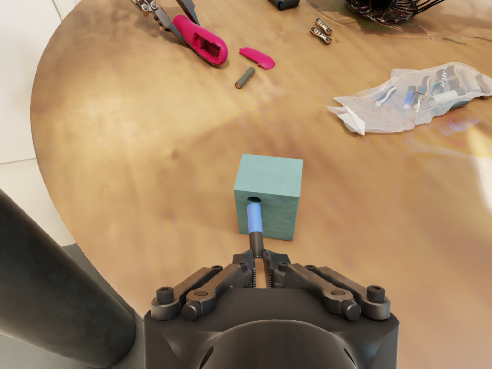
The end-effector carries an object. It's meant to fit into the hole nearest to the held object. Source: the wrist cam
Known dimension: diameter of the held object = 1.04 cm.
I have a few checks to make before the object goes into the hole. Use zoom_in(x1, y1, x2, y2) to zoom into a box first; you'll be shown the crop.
zoom_in(190, 170, 290, 270)
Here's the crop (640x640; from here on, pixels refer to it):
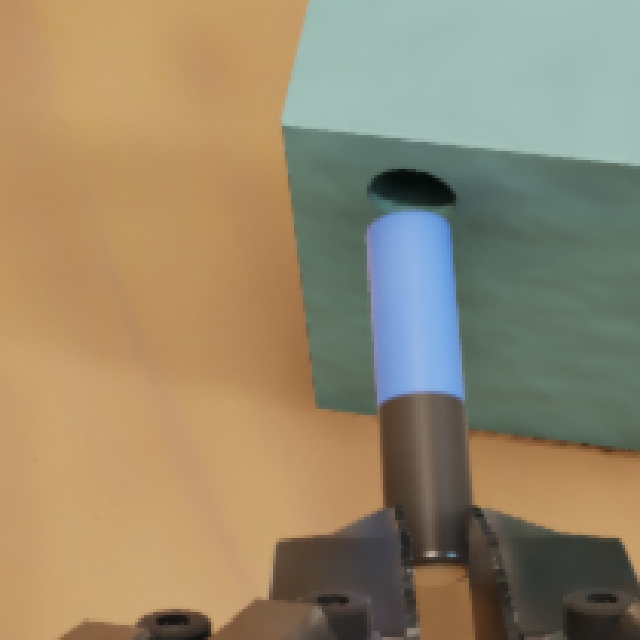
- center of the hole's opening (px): [412, 196]
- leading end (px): [407, 220]
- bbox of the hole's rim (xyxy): [367, 169, 457, 222]
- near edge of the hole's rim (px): [417, 170]
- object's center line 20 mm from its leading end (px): [418, 372]
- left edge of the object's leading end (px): [366, 221]
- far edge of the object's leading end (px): [403, 238]
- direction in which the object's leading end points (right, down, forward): [-0.05, -0.87, 0.49]
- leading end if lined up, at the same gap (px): [408, 219]
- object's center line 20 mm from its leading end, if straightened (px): [381, 361]
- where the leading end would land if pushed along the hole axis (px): [412, 197]
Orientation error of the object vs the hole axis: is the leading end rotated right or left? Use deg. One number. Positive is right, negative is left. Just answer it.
-13
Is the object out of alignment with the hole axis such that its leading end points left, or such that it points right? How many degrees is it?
13° left
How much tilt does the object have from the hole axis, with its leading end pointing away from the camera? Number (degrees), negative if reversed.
-6
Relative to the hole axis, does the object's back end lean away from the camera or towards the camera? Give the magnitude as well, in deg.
6° away
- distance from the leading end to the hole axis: 0.0003 m
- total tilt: 15°
